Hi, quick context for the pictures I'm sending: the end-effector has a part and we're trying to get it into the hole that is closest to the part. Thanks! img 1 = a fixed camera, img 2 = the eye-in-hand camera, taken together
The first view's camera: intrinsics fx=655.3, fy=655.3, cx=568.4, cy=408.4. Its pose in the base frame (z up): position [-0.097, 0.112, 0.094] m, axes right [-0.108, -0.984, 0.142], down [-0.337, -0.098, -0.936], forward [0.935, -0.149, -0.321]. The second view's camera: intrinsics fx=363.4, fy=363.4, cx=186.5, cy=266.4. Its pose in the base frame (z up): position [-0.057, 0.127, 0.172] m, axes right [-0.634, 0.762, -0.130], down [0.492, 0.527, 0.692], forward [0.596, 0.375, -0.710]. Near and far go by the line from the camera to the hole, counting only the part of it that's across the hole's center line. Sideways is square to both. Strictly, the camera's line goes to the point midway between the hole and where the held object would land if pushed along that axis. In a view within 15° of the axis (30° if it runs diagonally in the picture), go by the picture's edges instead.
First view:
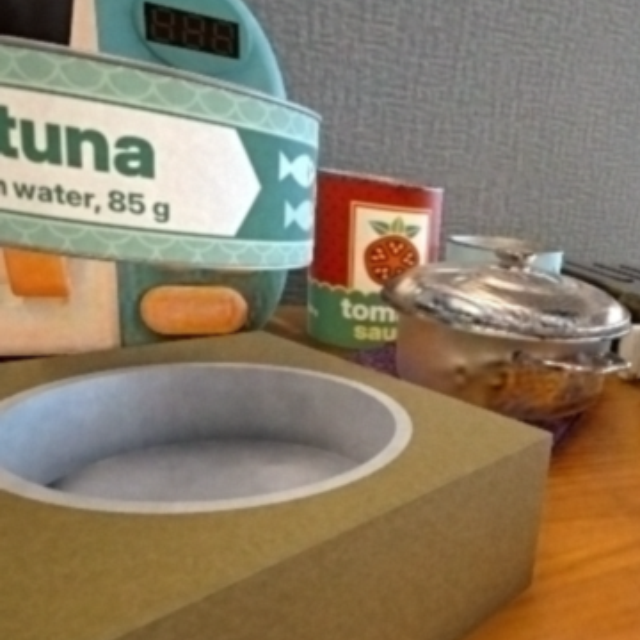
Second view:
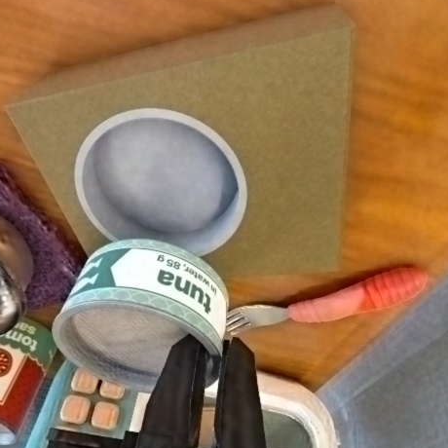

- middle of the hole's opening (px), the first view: [216, 418]
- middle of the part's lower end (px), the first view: [148, 247]
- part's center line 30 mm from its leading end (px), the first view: [144, 93]
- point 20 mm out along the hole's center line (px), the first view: [212, 318]
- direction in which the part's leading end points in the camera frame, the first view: [-0.14, 0.96, 0.26]
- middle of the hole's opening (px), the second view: [159, 197]
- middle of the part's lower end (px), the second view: [155, 292]
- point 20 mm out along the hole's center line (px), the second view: [150, 225]
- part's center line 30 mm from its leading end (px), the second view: [137, 352]
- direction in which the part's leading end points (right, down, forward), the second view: [0.18, -0.72, 0.67]
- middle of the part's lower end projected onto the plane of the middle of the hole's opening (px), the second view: [166, 250]
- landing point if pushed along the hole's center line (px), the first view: [156, 374]

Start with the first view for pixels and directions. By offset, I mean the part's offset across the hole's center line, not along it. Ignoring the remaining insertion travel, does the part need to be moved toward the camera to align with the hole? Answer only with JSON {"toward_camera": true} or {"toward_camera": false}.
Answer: {"toward_camera": true}

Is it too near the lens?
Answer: No

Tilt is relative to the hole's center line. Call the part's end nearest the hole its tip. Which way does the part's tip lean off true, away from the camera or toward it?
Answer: Toward

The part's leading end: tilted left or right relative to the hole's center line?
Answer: left

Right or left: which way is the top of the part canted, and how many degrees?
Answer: Right, 1.8 degrees

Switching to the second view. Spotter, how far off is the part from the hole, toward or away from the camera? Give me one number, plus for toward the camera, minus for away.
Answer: -29.2 mm

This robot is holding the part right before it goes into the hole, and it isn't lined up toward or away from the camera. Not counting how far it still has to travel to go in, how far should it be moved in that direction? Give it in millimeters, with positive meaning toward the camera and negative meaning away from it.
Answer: +29.2 mm
